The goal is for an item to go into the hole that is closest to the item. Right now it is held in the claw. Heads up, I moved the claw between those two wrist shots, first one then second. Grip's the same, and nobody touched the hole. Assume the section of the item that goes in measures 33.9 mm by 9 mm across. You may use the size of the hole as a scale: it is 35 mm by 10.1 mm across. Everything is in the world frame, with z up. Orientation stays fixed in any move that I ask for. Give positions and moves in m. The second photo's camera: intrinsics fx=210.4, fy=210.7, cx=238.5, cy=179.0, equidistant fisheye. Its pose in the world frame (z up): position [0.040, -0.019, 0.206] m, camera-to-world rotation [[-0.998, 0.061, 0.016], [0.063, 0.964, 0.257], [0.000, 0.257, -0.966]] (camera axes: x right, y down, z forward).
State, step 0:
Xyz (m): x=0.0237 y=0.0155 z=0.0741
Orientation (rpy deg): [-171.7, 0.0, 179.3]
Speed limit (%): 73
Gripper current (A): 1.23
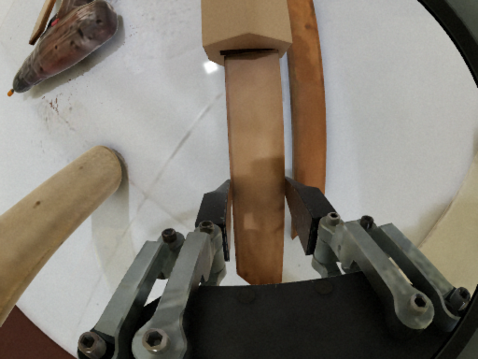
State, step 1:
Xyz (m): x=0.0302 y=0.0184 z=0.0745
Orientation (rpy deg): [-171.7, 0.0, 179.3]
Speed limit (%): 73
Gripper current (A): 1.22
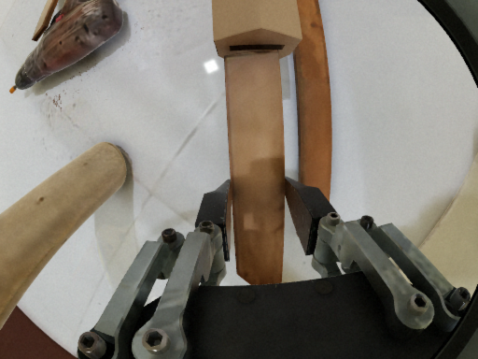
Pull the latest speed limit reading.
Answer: 73%
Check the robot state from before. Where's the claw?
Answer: x=0.0302 y=0.0184 z=0.0745
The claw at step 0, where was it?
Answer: x=0.0237 y=0.0155 z=0.0741
